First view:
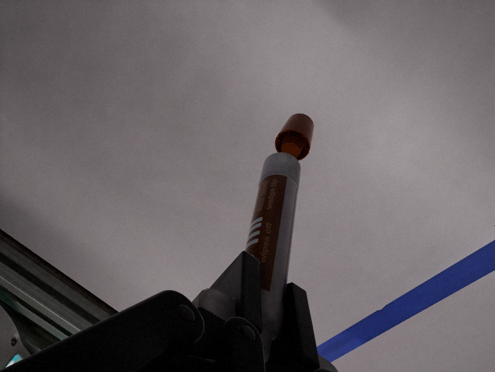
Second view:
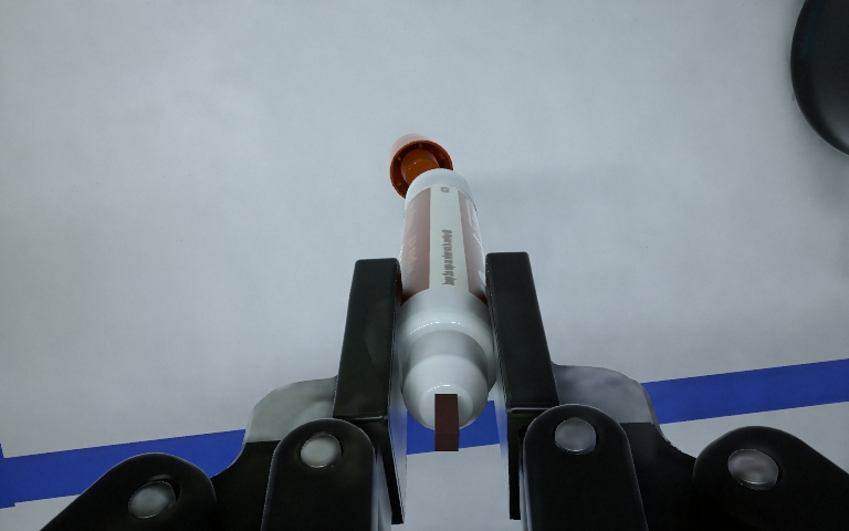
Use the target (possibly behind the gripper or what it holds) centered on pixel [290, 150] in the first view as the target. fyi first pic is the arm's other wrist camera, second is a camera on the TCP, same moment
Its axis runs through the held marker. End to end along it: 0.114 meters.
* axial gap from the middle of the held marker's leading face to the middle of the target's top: 22 mm
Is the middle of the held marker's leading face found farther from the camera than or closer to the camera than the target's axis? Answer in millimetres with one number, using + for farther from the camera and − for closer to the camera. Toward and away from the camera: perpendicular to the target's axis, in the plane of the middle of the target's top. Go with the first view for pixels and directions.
-3
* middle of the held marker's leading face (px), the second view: (440, 201)
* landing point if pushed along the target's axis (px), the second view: (429, 183)
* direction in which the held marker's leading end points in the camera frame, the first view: [0.15, -0.60, 0.79]
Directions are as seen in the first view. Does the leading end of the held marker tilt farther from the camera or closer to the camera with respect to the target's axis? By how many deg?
closer, 1°
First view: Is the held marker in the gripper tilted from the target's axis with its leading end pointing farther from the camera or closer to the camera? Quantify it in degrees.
closer, 1°
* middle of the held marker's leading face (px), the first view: (281, 167)
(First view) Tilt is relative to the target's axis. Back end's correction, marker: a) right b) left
b
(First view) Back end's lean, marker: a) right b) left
a
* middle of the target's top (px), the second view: (423, 175)
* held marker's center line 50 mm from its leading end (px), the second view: (441, 269)
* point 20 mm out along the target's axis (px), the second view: (432, 192)
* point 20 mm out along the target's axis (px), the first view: (282, 171)
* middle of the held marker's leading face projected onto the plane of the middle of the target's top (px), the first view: (290, 145)
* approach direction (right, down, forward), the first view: [0.26, -0.54, 0.80]
